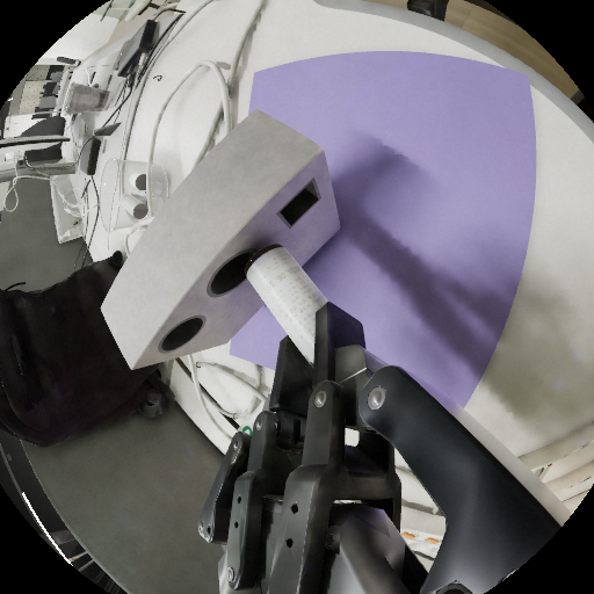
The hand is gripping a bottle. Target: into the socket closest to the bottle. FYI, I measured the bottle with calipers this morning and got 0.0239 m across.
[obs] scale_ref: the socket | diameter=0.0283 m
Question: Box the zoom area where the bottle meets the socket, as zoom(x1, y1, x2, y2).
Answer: zoom(190, 180, 360, 350)
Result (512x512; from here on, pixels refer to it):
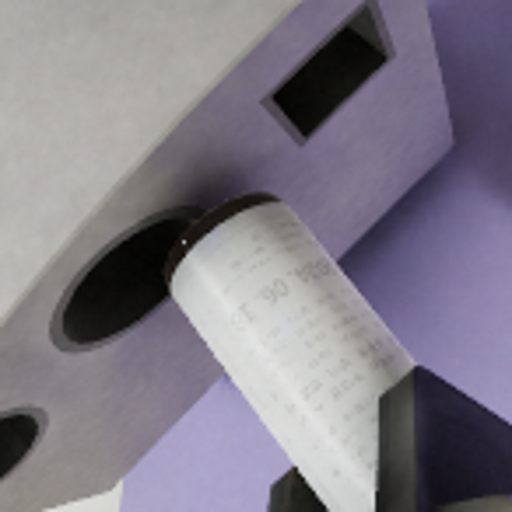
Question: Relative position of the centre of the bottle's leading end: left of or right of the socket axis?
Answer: right
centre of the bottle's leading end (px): (220, 237)
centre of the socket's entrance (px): (133, 283)
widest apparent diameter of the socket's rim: 174 px
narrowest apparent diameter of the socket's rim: 72 px
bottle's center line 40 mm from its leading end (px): (368, 430)
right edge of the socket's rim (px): (198, 224)
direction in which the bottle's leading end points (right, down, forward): [-0.59, -0.77, 0.22]
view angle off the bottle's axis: 65°
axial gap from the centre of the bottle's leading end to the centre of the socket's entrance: 3.1 mm
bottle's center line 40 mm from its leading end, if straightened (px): (388, 414)
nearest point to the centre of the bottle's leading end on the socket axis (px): (145, 296)
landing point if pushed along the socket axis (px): (208, 224)
